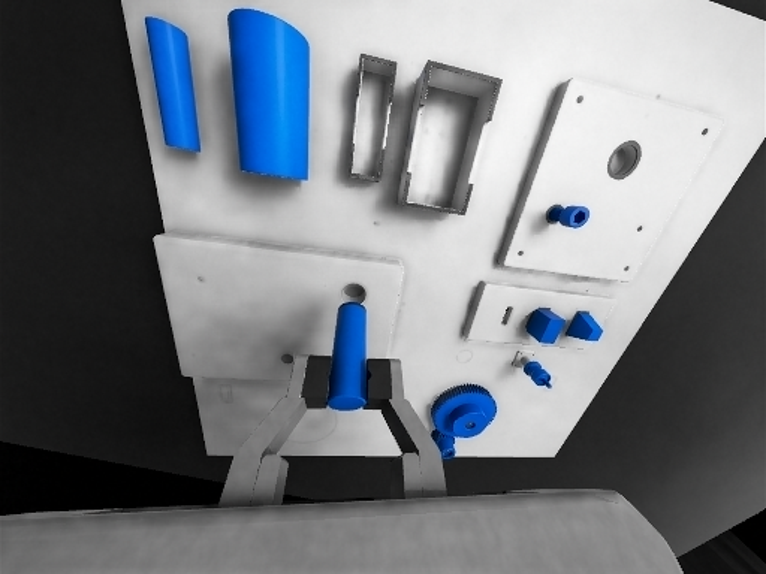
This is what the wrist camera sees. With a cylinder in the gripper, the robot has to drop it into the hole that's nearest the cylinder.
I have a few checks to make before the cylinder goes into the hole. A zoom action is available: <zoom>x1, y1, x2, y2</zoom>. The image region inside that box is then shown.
<zoom>200, 250, 430, 480</zoom>
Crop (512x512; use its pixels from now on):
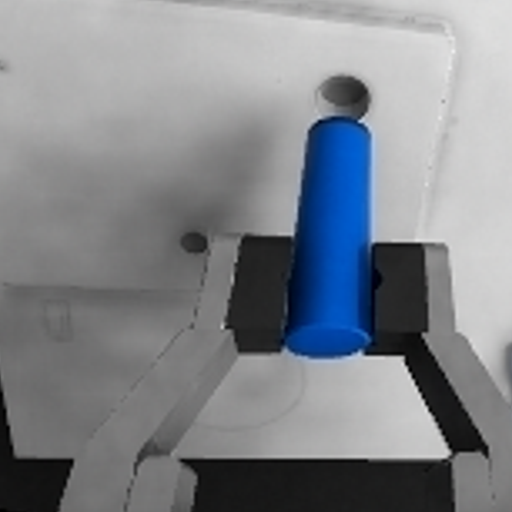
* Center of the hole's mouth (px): x=342, y=100
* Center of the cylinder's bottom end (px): x=339, y=136
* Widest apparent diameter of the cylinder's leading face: 64 px
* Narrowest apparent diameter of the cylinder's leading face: 41 px
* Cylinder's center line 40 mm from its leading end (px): x=329, y=294
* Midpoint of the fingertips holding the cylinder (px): x=332, y=243
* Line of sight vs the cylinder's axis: 49.6°
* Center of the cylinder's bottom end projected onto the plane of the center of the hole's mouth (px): x=342, y=86
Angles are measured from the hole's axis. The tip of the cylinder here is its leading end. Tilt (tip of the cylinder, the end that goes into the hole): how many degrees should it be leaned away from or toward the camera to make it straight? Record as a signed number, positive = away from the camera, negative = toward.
21.1°
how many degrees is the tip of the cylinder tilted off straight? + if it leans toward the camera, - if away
+21.1°
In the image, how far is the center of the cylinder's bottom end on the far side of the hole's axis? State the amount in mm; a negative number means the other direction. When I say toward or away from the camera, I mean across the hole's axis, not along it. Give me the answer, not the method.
-4.8
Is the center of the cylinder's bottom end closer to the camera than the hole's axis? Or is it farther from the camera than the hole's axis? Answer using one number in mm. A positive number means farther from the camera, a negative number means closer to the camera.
-4.8
